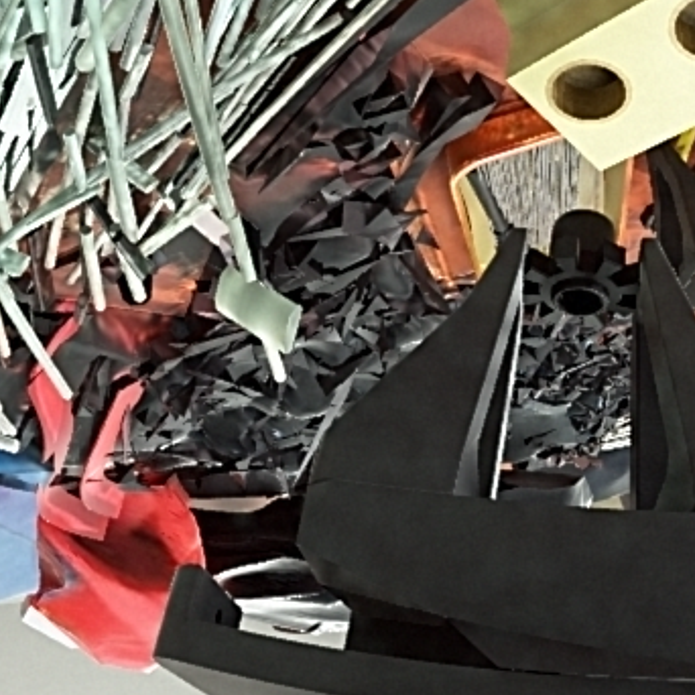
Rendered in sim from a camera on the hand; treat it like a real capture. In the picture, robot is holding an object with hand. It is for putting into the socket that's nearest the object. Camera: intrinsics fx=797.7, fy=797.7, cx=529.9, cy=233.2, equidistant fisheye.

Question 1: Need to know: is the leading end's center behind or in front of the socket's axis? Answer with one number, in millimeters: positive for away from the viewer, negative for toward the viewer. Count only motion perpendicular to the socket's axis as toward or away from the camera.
9
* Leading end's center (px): (584, 226)
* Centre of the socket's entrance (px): (588, 93)
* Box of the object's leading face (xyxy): [552, 205, 615, 246]
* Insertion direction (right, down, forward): [0.07, -0.78, 0.62]
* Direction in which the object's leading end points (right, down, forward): [0.09, -0.78, 0.62]
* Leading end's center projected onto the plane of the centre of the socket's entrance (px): (587, 119)
